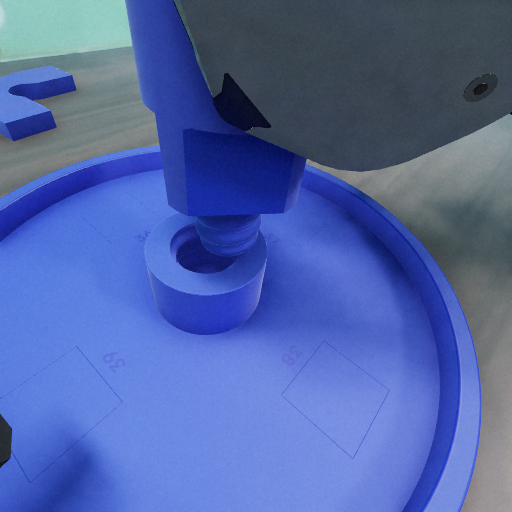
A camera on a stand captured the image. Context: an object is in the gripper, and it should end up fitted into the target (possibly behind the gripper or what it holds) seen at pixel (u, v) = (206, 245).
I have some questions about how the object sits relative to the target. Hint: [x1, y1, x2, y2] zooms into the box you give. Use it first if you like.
[70, 30, 330, 290]
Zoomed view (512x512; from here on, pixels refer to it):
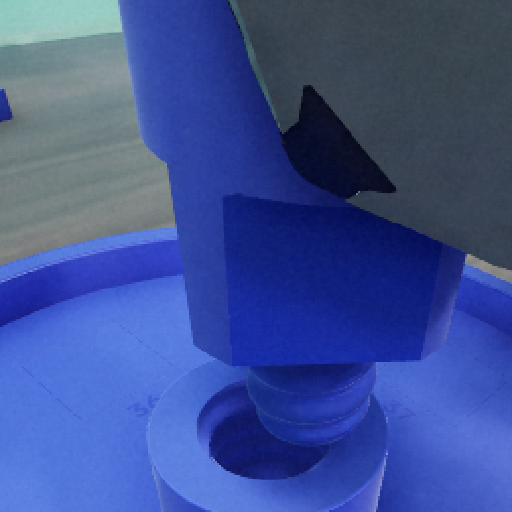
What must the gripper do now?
Shift the object 6.9 mm left. Then guide it straight in.
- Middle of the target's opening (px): (269, 425)
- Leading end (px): (308, 416)
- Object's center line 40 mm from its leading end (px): (315, 201)
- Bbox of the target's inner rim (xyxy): [196, 378, 339, 479]
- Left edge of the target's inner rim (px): (196, 423)
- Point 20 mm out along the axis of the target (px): (268, 335)
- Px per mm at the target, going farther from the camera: 3.9
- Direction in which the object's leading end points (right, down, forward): [-0.09, 0.69, 0.72]
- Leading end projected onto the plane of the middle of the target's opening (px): (307, 422)
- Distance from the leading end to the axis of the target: 7.0 mm
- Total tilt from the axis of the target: 0.9 degrees
